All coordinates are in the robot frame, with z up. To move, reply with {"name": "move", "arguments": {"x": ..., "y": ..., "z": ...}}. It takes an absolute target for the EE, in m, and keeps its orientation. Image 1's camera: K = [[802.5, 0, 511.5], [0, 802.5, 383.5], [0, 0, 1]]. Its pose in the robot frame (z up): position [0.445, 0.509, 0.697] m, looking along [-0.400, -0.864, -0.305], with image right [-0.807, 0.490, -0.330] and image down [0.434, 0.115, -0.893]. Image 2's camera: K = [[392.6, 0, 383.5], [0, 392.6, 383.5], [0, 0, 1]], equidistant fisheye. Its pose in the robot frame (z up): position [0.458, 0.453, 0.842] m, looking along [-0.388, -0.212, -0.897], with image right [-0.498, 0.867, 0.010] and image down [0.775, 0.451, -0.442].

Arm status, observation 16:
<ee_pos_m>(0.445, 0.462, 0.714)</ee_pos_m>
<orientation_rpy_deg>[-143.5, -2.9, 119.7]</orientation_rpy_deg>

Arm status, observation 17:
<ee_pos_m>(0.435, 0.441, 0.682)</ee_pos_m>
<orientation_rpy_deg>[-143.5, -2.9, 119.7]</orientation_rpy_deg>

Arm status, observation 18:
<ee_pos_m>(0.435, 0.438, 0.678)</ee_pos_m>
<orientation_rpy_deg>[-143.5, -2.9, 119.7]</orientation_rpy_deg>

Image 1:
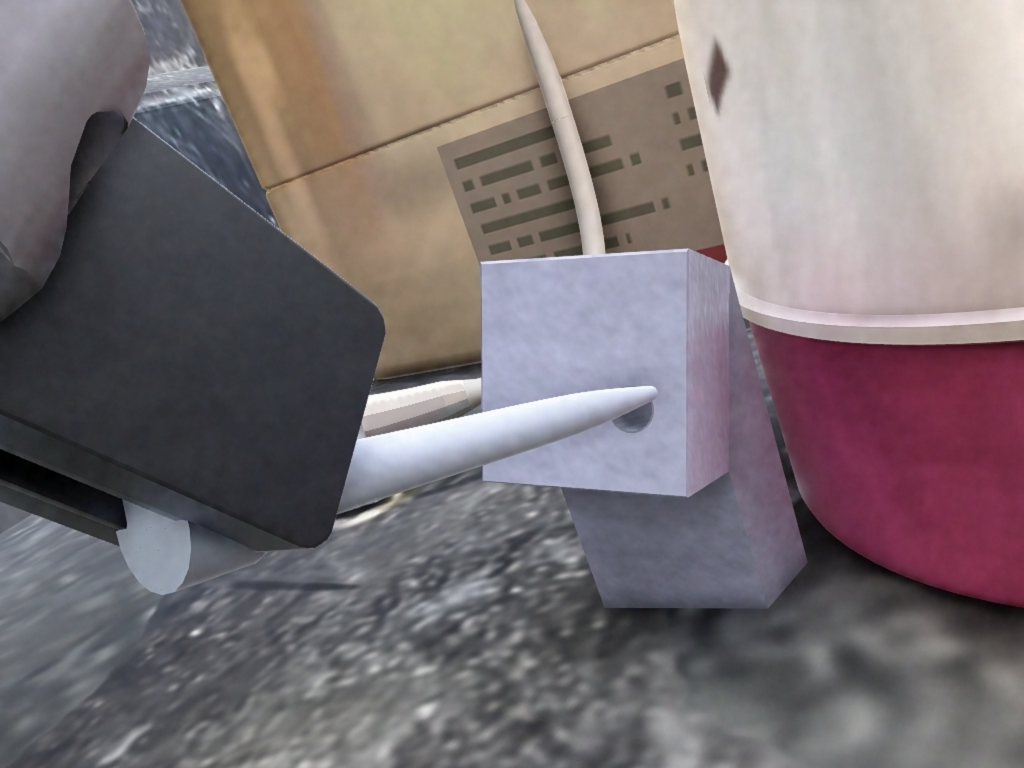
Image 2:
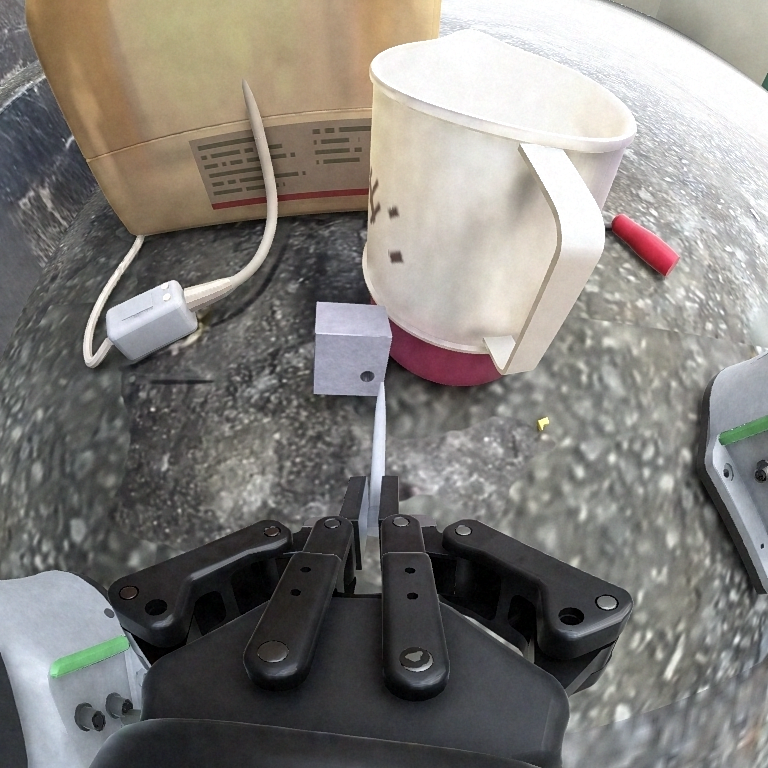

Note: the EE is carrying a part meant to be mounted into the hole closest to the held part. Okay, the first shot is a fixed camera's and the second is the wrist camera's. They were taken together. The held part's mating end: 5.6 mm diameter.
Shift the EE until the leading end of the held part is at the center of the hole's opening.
{"name": "move", "arguments": {"x": 0.433, "y": 0.427, "z": 0.672}}
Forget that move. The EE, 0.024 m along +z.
{"name": "move", "arguments": {"x": 0.435, "y": 0.438, "z": 0.702}}
